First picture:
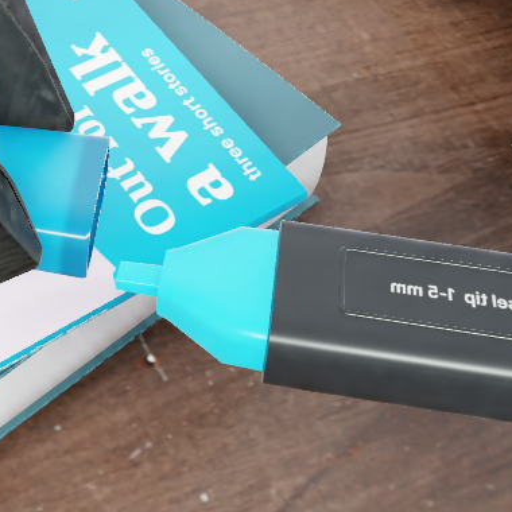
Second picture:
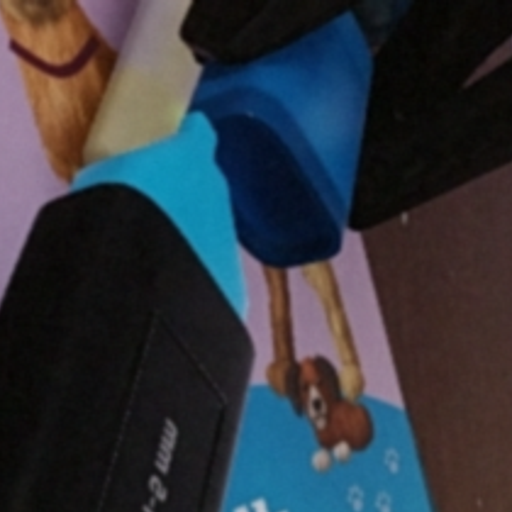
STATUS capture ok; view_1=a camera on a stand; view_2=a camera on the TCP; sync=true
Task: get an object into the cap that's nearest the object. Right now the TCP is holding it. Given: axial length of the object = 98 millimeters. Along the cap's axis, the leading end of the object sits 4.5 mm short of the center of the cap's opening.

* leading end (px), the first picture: (112, 274)
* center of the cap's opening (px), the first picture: (98, 205)
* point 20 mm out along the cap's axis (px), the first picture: (212, 222)
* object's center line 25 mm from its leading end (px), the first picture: (269, 297)
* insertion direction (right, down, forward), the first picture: [-0.99, -0.14, 0.02]
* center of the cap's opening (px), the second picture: (261, 197)
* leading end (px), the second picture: (201, 123)
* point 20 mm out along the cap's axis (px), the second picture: (226, 328)
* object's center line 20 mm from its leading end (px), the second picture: (161, 253)
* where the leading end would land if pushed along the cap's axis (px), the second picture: (210, 94)
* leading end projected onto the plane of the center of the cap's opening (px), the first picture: (84, 269)

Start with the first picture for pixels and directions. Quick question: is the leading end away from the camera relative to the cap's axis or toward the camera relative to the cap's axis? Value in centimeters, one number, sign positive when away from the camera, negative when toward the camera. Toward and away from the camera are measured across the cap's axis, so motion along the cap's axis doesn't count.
-1.27

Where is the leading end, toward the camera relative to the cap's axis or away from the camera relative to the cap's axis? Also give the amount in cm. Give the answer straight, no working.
1.27 cm toward

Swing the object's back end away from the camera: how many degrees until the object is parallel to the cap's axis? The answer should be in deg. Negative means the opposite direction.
6

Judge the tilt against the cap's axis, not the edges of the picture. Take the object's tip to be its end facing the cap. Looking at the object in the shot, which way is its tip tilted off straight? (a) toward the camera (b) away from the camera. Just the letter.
b
